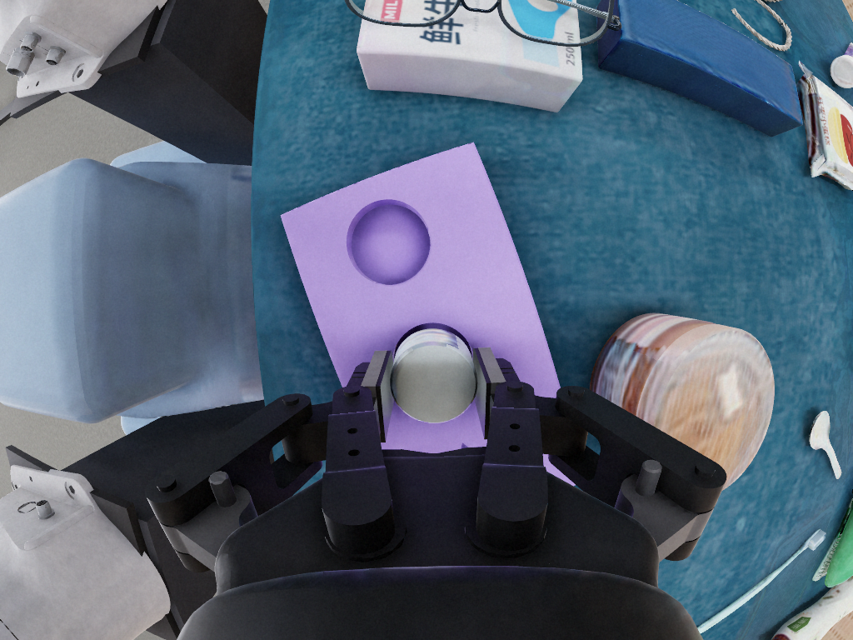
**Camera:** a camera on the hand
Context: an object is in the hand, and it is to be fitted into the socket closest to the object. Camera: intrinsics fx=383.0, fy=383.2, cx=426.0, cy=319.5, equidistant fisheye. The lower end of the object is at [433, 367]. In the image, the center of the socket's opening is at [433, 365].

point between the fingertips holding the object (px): [433, 376]
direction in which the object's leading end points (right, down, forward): [0.00, -0.27, 0.96]
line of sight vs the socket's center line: 12°
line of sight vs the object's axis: 23°
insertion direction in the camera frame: [0.01, -0.09, 1.00]

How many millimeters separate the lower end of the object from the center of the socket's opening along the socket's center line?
Hard to tell from nearly end-on: roughly 0 to 18 mm. A look from the side would help.

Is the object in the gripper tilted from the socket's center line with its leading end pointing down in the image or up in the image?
up

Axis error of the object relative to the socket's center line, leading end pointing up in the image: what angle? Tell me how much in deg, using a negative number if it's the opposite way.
11

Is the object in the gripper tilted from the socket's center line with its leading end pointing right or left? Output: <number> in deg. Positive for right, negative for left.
0
